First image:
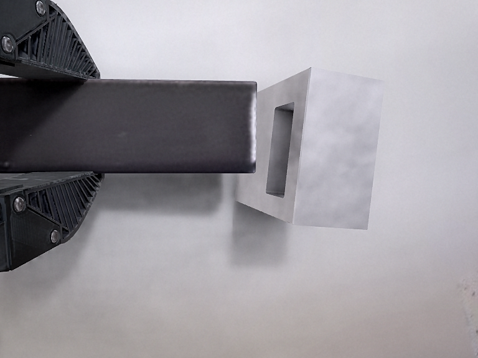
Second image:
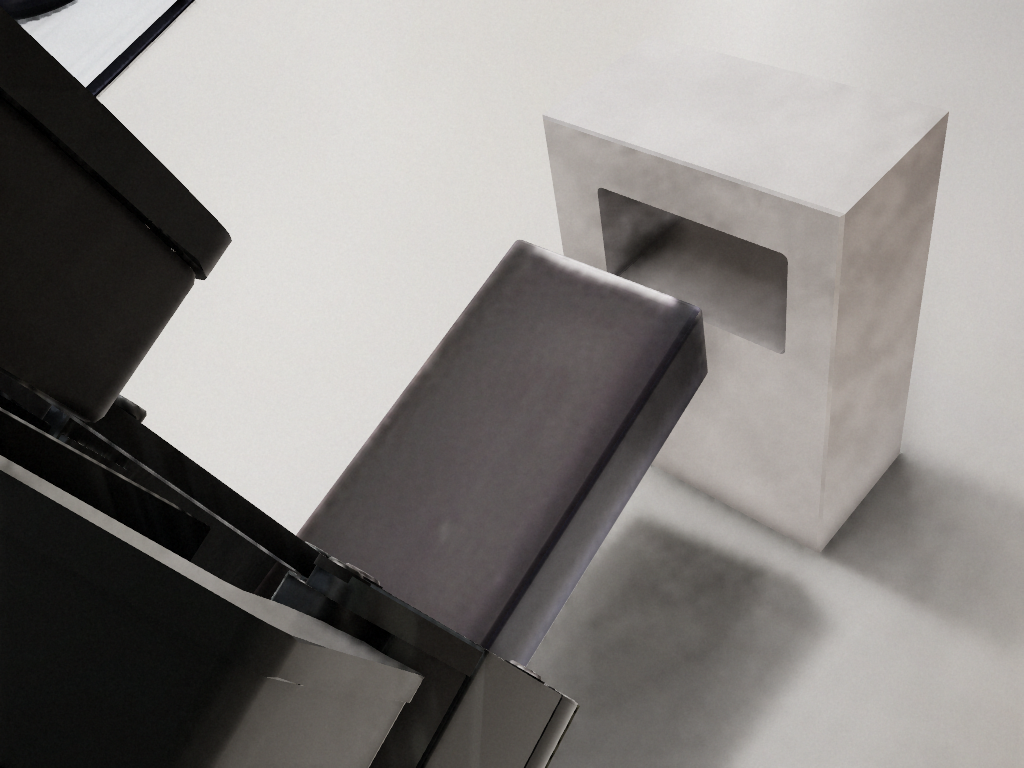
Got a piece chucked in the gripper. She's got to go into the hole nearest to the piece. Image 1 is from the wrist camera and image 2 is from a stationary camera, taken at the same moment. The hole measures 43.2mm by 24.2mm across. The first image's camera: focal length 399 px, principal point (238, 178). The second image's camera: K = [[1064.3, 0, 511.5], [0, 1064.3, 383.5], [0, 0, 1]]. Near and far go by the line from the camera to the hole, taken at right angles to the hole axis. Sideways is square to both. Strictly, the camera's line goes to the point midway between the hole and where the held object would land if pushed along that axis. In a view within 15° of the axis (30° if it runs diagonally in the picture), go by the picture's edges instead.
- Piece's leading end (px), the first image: (254, 127)
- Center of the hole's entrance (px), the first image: (279, 150)
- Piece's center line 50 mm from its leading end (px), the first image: (147, 126)
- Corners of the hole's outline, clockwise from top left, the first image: (274, 107), (294, 101), (284, 198), (265, 193)
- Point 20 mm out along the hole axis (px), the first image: (238, 145)
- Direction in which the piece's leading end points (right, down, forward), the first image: [1.00, 0.00, 0.06]
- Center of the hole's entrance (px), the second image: (689, 269)
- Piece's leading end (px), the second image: (613, 303)
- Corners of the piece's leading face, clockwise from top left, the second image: (516, 234), (704, 305), (710, 372), (537, 301)
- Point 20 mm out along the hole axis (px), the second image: (625, 327)
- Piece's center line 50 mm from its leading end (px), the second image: (474, 508)
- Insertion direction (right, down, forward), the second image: [0.67, -0.59, 0.46]
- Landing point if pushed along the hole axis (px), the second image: (650, 270)
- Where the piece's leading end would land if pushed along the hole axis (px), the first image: (278, 130)
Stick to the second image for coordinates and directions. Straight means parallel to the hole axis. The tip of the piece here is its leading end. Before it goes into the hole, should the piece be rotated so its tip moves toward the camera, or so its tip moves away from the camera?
It should be rotated so its tip moves away from the camera.
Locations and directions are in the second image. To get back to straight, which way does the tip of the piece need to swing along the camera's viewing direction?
Away from the camera
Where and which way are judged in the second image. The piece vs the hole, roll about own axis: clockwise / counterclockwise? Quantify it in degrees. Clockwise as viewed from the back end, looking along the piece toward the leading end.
Clockwise, 6°
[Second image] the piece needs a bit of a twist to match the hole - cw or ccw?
ccw
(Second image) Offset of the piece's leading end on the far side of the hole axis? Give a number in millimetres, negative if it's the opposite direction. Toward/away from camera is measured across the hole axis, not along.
9.2
